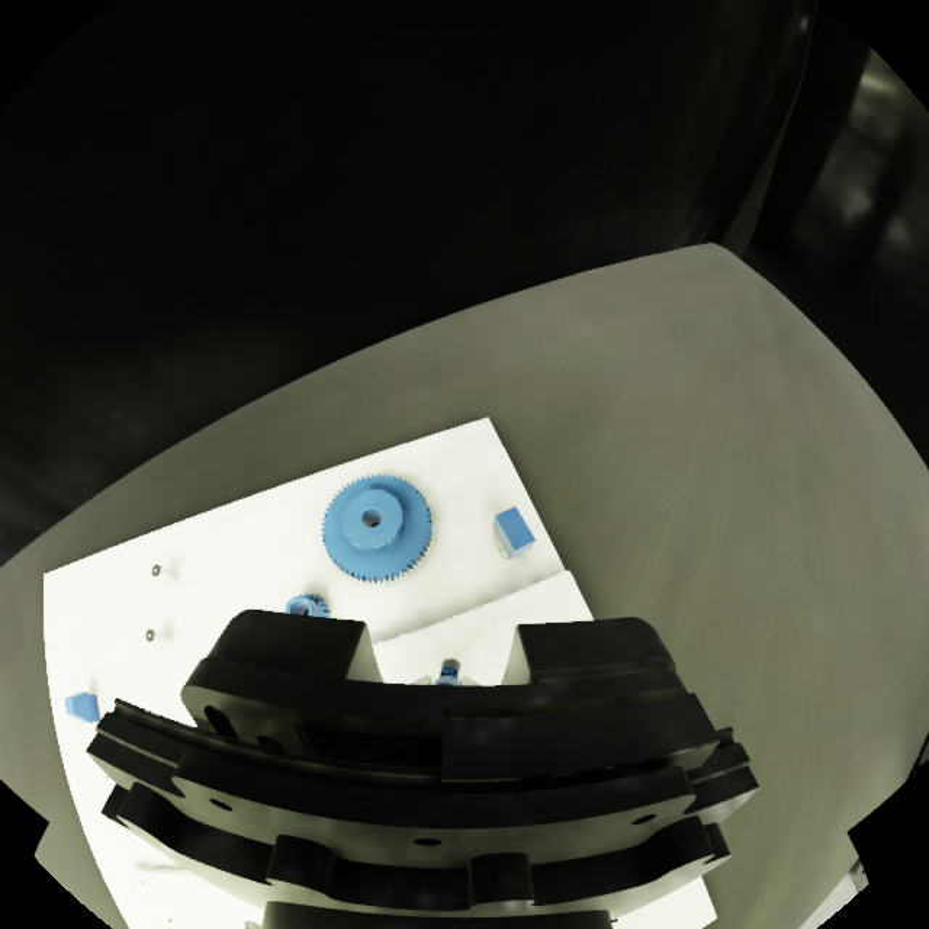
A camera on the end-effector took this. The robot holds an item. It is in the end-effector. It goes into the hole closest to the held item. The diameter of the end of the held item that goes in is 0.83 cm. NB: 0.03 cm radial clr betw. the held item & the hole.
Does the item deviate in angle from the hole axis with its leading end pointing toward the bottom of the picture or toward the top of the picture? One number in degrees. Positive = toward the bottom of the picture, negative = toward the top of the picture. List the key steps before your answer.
Leading end at (449, 673)
10 mm back along its center line: (448, 681)
If it were straight, that would be at (449, 674)
The difference has a component of 7.1 px toward the bottom of the picture
At about 2.23 px/mm, that's 7.1 / 2.23 = 3.2 mm
Its back end leans asin(3.2 / 10) = 19° that way, so its leading end points toward the top of the picture
So: -19

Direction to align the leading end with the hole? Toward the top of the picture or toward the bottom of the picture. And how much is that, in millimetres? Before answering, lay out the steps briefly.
Leading end at (449, 673), hole at (450, 666)
Gap along the axis ≈ 10.9 mm
Pushed straight in, it lands at (449, 673)
Its miss has a component of 7.1 px toward the bottom of the picture
Scale that way ≈ 2.0 px/mm
Offset = 7.1 / 2.0 = 3.6 mm
So: 3.6 mm up
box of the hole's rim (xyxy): [441, 657, 460, 675]
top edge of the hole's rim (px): (450, 657)
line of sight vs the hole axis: 1°
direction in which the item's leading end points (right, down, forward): [0.01, 0.18, 0.98]
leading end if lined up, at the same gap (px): (450, 666)
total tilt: 19°
